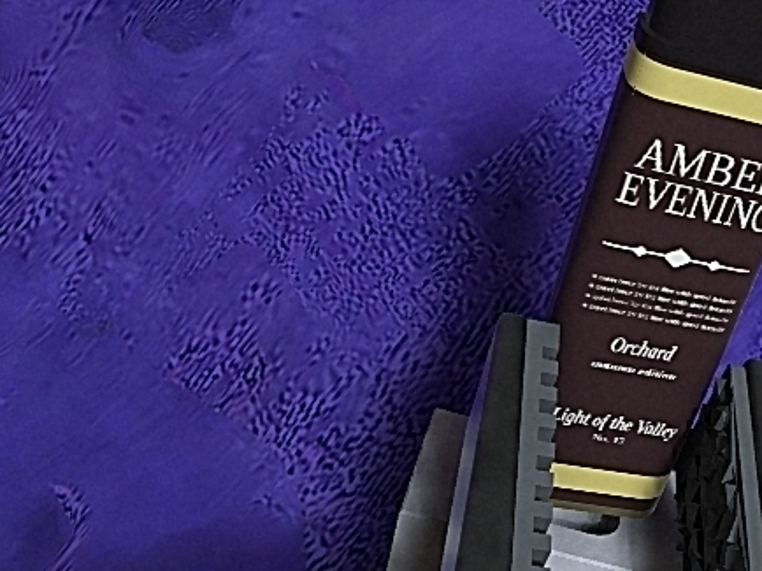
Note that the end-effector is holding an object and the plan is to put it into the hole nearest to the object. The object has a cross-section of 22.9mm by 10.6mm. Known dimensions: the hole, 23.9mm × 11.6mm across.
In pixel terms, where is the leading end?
(576, 487)
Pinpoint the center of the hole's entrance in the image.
(540, 494)
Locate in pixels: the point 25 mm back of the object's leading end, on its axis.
(627, 353)
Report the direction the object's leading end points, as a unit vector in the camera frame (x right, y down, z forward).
[-0.26, 0.78, 0.57]
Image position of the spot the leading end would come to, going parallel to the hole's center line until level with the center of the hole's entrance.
(573, 498)
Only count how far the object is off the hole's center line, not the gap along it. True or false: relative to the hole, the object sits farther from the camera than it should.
True
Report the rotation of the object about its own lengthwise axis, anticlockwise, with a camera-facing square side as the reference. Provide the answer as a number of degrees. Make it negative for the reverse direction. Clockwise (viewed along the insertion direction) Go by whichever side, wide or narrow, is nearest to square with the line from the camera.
+18
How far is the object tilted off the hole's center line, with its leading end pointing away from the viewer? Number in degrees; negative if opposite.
+5
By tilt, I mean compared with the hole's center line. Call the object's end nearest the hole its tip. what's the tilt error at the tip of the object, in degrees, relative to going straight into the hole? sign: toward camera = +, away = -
-5°
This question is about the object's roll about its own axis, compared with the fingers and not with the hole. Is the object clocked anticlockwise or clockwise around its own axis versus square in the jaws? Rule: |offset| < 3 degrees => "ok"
ok
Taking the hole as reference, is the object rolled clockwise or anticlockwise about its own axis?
anticlockwise
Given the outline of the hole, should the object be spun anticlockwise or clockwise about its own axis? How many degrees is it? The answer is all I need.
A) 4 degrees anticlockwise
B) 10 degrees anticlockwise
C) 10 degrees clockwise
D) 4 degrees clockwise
C
